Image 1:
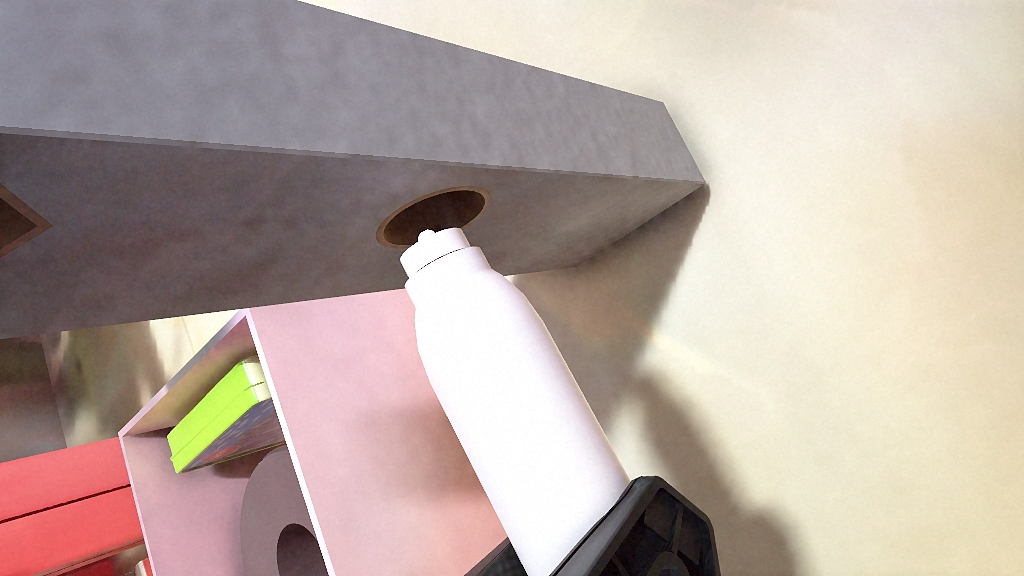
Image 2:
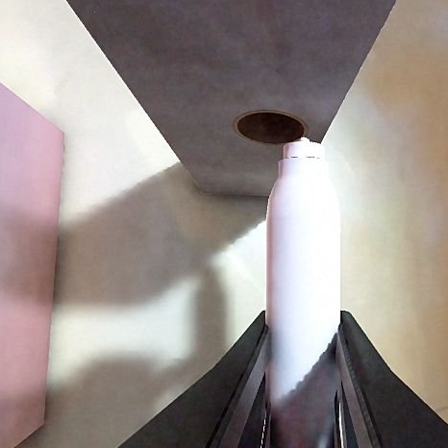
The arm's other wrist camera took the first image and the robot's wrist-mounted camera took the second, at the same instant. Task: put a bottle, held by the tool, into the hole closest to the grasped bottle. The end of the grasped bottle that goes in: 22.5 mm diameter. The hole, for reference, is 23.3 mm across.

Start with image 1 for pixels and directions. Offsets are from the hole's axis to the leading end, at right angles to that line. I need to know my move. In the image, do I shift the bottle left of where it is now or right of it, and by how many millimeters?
Right of it, 3 mm
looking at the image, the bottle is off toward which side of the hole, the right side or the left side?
the left side
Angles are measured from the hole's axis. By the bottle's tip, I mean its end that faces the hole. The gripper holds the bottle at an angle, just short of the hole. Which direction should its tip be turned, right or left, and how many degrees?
Right, 6 degrees
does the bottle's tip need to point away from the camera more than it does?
yes
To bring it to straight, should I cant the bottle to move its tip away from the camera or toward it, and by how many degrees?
Tip away from the camera, 4°
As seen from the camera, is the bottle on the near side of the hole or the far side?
near
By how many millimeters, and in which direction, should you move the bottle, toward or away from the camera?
16 mm away from the camera
